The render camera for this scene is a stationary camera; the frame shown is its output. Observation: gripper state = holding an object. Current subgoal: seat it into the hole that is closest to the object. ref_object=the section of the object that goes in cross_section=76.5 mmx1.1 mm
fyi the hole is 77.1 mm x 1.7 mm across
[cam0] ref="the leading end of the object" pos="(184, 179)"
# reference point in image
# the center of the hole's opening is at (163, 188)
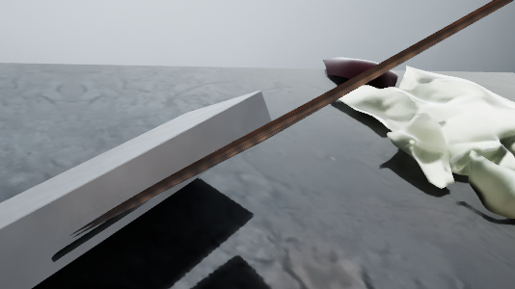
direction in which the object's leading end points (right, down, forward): [-0.58, 0.33, 0.74]
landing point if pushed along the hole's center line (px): (169, 182)
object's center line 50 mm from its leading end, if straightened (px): (349, 154)

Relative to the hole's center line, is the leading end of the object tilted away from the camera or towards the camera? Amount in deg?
away, 7°

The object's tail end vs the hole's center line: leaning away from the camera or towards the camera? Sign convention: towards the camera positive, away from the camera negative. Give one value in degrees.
7

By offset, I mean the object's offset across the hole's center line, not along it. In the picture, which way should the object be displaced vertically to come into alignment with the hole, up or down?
Down

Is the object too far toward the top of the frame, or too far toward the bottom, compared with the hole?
Too far toward the top

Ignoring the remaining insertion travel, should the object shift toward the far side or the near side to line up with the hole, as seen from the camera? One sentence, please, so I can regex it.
It should shift toward the near side.

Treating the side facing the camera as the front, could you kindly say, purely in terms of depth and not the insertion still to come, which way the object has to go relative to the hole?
Toward the front

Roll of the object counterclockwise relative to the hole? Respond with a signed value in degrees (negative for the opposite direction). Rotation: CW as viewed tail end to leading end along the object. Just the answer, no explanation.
-5

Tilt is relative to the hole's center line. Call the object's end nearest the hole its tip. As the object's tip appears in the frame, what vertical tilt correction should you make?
Tip tilted up
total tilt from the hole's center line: 14°
